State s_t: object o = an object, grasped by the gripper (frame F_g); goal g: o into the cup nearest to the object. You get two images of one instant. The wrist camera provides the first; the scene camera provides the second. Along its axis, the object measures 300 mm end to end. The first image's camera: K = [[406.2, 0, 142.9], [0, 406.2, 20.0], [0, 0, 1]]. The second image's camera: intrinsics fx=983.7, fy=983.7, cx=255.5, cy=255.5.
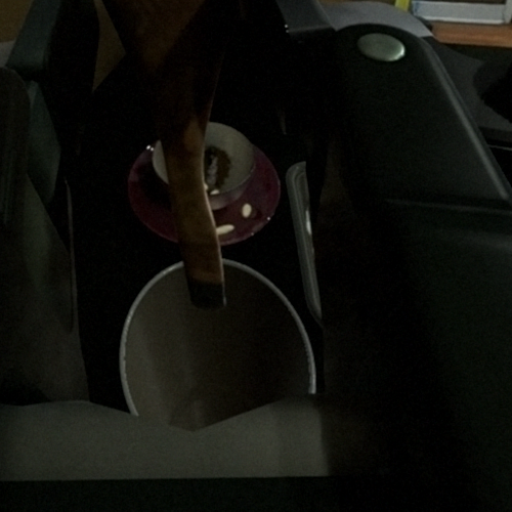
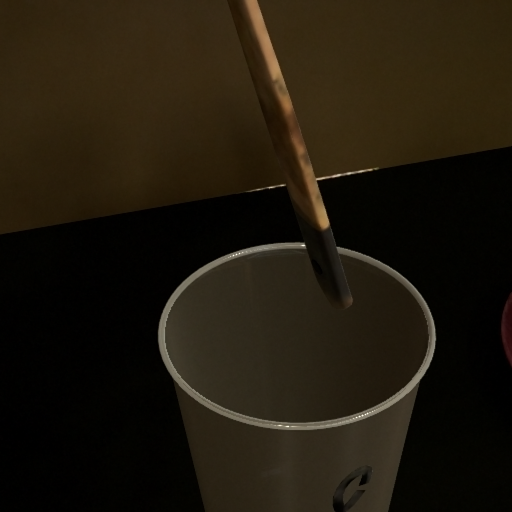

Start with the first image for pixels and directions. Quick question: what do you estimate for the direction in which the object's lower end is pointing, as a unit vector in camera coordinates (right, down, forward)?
[0.14, 0.76, 0.63]
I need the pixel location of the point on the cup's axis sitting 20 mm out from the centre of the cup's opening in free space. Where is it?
[211, 322]
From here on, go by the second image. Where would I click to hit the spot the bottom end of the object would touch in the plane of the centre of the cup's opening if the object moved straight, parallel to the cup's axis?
[339, 304]
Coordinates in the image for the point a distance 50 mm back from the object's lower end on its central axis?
[310, 204]
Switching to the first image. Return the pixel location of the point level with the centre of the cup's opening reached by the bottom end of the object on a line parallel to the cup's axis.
[210, 306]
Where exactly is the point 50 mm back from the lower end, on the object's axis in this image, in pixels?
[207, 273]
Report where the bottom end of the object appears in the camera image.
[210, 305]
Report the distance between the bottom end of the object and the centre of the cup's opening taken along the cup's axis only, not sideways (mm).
0.8 mm
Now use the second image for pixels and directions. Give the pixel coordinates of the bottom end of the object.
[339, 302]
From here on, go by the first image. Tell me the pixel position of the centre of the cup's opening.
[213, 345]
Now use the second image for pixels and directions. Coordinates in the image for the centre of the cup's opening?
[296, 324]
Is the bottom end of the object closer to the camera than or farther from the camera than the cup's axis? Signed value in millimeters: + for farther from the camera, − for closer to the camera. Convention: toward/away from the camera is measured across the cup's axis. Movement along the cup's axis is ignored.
11.5
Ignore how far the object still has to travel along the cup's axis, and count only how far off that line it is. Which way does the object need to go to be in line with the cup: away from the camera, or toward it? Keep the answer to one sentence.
It needs to go toward the camera.
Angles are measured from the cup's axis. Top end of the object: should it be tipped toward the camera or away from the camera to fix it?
away
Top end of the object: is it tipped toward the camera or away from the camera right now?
toward
